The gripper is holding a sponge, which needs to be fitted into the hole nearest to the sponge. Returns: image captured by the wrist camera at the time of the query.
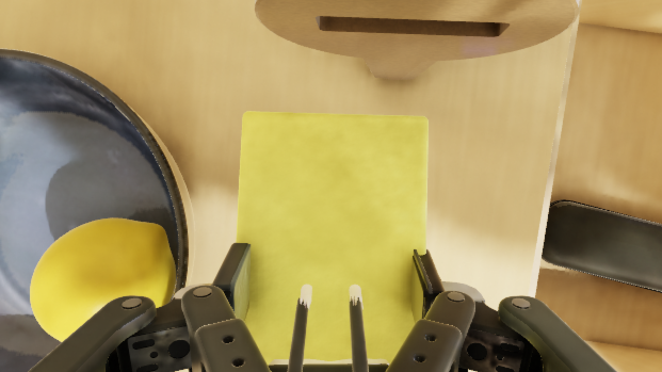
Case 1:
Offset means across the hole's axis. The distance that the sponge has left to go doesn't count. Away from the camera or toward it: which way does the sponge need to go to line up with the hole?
toward
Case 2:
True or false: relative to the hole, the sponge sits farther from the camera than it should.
True
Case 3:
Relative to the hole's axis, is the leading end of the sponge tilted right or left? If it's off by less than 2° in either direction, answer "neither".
neither
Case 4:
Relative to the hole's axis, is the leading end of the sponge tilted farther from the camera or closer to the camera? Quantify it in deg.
Farther, 7°
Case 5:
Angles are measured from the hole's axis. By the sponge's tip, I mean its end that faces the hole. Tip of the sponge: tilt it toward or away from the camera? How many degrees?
Toward, 7°
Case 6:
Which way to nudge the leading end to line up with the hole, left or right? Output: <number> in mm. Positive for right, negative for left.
+28
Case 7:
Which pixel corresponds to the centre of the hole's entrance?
x=410, y=27
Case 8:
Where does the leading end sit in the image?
x=336, y=117
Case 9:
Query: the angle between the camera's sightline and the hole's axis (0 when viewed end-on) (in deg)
74°
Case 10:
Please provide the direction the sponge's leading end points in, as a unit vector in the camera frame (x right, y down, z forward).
[0.03, -1.00, 0.07]
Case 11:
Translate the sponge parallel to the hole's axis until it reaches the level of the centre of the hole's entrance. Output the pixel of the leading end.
x=339, y=26
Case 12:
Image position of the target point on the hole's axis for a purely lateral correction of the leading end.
x=406, y=119
